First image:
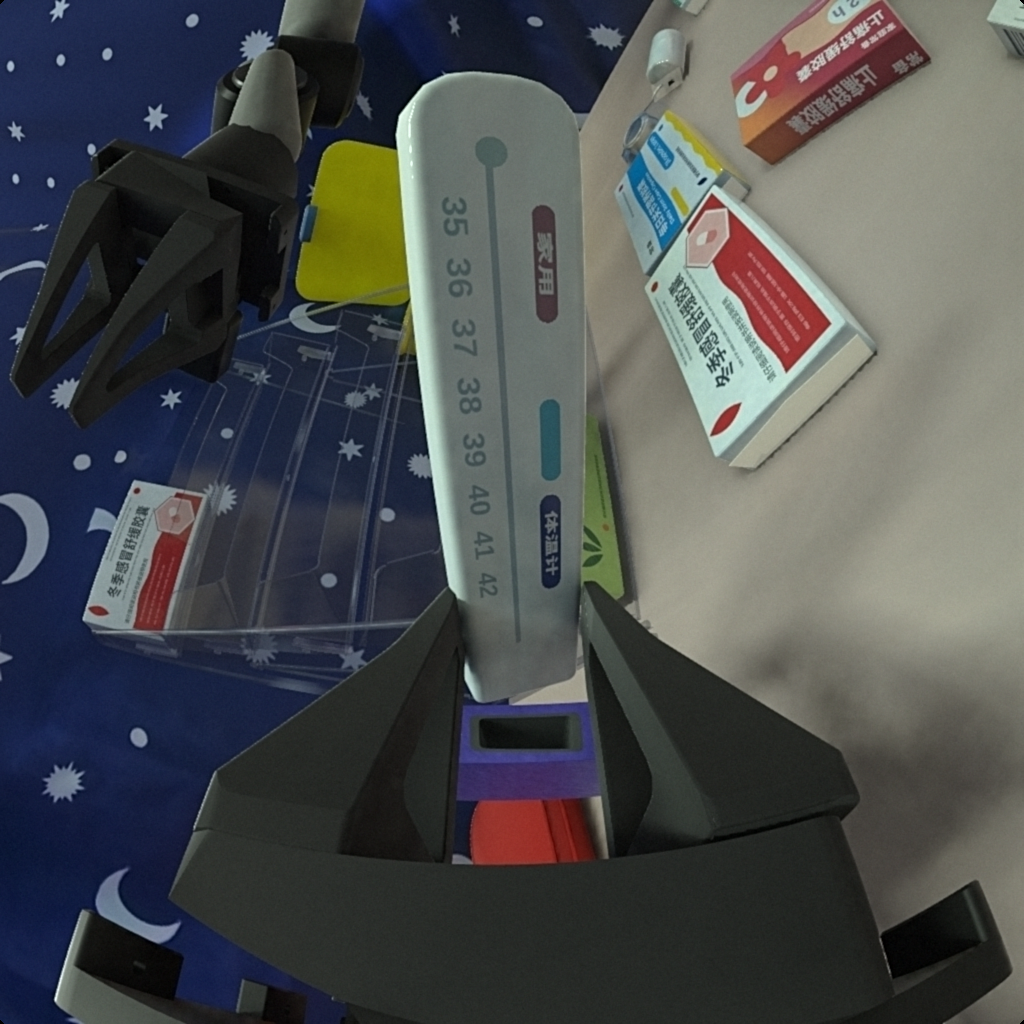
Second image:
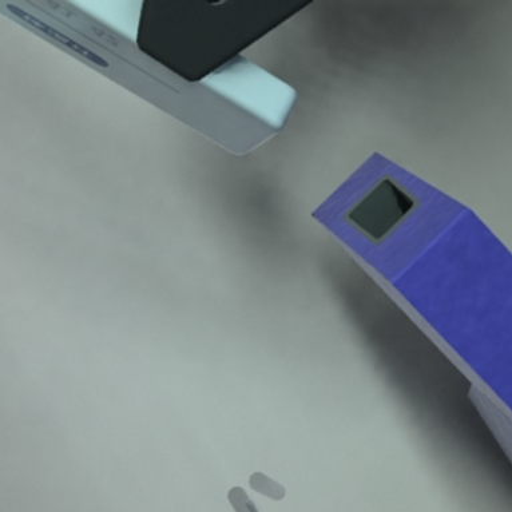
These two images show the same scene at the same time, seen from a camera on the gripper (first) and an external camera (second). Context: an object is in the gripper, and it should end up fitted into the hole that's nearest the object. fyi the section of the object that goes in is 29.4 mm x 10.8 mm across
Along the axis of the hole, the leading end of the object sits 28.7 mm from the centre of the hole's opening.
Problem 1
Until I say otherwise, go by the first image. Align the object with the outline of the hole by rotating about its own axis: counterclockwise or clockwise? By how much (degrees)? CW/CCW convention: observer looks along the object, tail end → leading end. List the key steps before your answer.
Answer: Across its leading end, its midline runs from [475, 697] to [567, 668]
Matched to the hole, that would run from [473, 684] to [572, 680]
So it's rolled about 21° counterclockwise
So: 21° clockwise

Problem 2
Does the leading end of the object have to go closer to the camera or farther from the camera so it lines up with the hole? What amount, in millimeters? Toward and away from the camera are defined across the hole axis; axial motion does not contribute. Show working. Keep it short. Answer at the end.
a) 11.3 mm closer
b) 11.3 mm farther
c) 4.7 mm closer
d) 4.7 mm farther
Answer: The first image: leading end at [522, 683], hole at [525, 733]
The second image: leading end at [273, 126], hole at [382, 208]
Let g be the gap along the axis, d the offset away from the first image's camera, and s the offset to the right in the first image
s ≈ 0.4 mm
In the first image it looks 14.2 mm out along the axis: 0.34 g + 0.94 d = 14.2
In the second image it looks 27.6 mm out along the axis: 0.96 g - 0.03 d + 0.27 s = 27.6
Solving: g = 28.8 mm, d = 4.7 mm
So: c

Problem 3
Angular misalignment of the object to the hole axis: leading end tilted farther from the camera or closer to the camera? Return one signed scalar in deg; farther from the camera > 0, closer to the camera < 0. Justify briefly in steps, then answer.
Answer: Leading end at [522, 683]
50 mm back along its center line: [514, 528]
If it were straight, that would be at [513, 570]
The difference has a component of 46.9 px farther from the camera
At about 3.68 px/mm, that's 46.9 / 3.68 = 12.7 mm
Its tail end leans asin(12.7 / 50) = 15° that way, so its leading end points closer to the camera
So: -15

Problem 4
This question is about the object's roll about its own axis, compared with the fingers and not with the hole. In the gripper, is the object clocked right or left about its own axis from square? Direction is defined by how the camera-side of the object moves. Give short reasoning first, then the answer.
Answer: Across its leading end, its midline runs from [475, 697] to [567, 668]
Square in the fingers, that would run from [473, 684] to [572, 680]
So it's rolled about 20° right
So: right
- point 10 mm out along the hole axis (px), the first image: [524, 722]
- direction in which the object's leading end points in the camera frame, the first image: [0.05, 0.87, 0.50]
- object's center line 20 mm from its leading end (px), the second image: [191, 76]
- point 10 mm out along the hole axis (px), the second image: [350, 174]
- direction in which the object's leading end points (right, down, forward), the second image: [0.84, 0.49, 0.23]
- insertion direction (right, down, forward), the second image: [0.68, 0.69, 0.25]
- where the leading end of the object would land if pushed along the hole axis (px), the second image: [365, 223]
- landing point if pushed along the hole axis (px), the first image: [525, 720]
